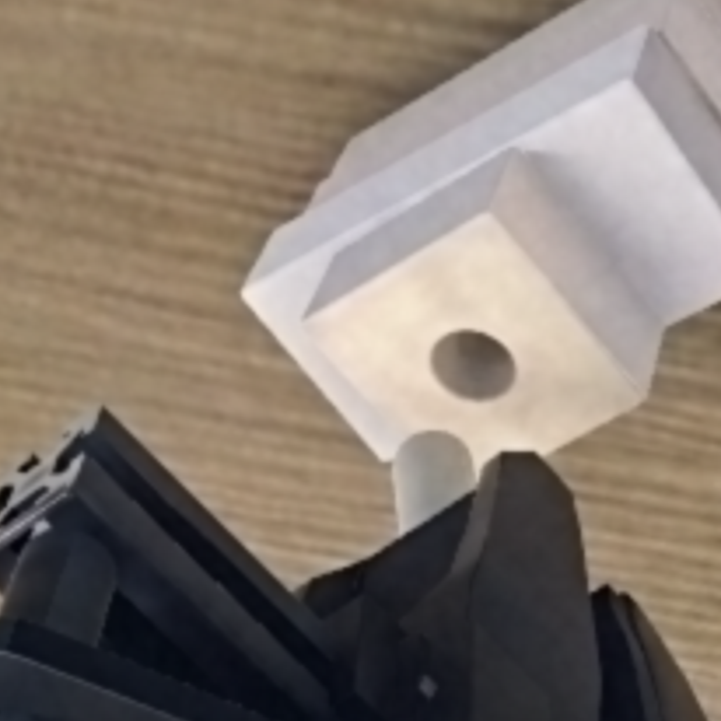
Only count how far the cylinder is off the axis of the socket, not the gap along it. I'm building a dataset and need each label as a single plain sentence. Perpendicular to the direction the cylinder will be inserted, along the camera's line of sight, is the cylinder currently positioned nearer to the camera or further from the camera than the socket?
It is positioned further from the camera.

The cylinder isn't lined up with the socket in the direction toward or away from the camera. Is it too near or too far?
Too far

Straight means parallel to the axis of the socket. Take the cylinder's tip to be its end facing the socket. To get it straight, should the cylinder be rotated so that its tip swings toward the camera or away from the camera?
Toward the camera

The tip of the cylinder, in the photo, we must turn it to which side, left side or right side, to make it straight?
right

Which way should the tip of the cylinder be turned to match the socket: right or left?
Right

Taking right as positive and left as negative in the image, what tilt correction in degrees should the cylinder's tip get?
13°
